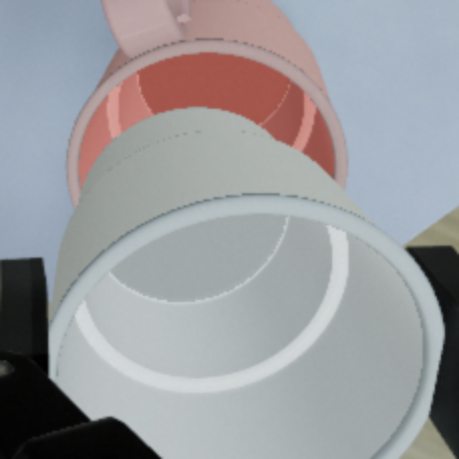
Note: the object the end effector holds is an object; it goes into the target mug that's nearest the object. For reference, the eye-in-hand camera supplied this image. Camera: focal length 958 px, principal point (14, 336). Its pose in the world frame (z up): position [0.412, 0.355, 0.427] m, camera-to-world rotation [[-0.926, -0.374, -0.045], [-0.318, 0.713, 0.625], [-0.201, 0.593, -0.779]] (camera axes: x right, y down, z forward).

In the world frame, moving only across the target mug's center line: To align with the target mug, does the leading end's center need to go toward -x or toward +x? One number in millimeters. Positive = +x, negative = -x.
-2.1
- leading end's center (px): (186, 211)
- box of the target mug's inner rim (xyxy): [77, 53, 334, 282]
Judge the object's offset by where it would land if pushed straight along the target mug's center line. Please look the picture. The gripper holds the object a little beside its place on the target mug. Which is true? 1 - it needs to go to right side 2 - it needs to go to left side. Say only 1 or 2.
1
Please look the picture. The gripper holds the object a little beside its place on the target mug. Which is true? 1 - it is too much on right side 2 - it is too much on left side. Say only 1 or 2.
2
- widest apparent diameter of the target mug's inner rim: 257 px
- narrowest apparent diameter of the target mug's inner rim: 228 px
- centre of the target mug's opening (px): (202, 177)
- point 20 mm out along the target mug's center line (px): (197, 221)
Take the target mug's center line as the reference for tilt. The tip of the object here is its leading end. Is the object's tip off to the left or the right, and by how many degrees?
The left, 10°
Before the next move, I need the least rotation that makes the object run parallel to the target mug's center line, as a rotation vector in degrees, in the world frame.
[-9, 7, 0]
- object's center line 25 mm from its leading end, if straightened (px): (178, 274)
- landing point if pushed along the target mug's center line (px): (190, 179)
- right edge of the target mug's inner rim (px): (333, 188)
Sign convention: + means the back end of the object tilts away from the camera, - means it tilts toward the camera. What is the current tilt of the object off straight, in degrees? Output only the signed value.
-6
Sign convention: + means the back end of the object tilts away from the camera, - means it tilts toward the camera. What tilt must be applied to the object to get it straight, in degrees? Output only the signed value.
+6
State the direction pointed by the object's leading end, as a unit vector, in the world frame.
[0.13, 0.16, -0.98]
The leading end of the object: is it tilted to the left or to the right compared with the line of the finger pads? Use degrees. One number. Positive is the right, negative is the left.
1
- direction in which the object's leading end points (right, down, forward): [0.03, -0.52, 0.86]
